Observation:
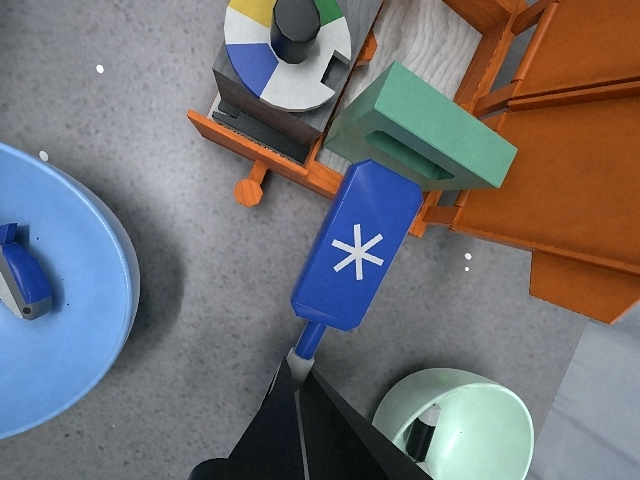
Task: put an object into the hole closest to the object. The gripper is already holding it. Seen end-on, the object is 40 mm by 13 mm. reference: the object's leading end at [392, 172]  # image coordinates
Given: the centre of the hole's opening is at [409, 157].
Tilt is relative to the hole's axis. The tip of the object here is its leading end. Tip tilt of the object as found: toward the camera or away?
As found, the tip is tilted 6° toward the camera.

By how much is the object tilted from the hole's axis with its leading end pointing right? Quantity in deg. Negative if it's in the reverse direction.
2

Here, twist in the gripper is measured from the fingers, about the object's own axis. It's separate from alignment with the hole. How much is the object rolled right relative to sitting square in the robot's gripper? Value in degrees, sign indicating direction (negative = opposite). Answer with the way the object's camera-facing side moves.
-2

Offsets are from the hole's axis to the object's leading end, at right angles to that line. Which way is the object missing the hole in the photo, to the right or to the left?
It's missing it to the left.
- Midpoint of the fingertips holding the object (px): [294, 364]
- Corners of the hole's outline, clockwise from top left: [361, 138], [379, 128], [458, 177], [432, 180]
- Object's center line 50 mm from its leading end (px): [347, 263]
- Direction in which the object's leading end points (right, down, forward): [0.42, -0.90, -0.14]
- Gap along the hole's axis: 9 mm
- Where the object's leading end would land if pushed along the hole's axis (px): [399, 155]
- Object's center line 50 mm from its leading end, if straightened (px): [349, 265]
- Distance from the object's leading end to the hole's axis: 5 mm
